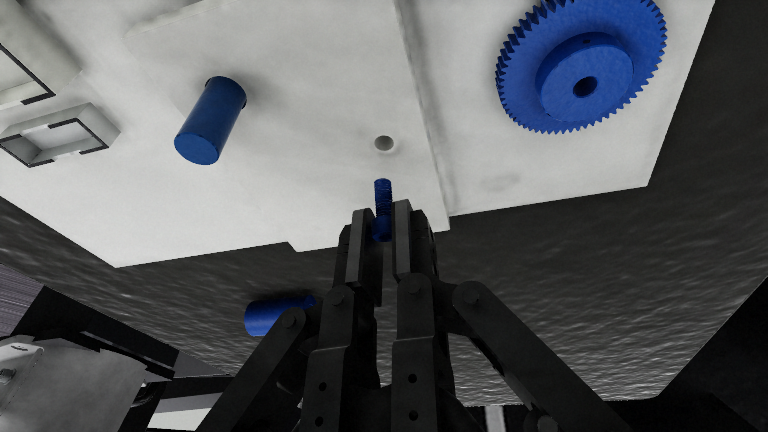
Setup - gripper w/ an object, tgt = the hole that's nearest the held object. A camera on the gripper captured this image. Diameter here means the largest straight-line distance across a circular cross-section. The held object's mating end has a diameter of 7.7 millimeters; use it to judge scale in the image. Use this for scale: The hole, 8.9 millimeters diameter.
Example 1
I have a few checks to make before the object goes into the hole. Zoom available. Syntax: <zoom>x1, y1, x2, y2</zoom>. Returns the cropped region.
<zoom>290, 100, 460, 270</zoom>
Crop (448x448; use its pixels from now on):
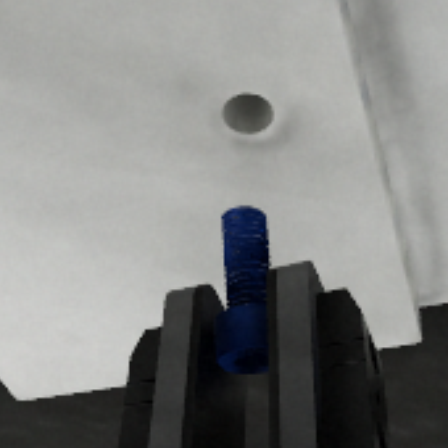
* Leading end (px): (244, 216)
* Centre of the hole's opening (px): (248, 114)
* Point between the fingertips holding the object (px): (255, 342)
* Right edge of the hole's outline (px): (273, 115)
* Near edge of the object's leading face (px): (245, 205)
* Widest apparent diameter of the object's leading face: 46 px
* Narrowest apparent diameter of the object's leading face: 22 px
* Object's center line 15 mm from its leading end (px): (249, 296)
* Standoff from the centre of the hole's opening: 20.2 mm
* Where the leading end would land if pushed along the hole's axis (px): (247, 137)
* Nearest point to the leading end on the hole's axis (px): (244, 193)

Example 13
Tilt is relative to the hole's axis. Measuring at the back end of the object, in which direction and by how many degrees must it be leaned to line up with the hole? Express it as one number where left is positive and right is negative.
+6°

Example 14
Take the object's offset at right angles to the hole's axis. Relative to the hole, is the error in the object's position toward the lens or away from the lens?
Away from the lens

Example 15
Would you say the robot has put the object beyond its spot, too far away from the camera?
Yes

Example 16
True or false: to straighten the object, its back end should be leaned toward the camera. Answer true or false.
true

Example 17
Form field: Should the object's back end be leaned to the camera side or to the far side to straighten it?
The back end should be leaned 16° to the camera side.
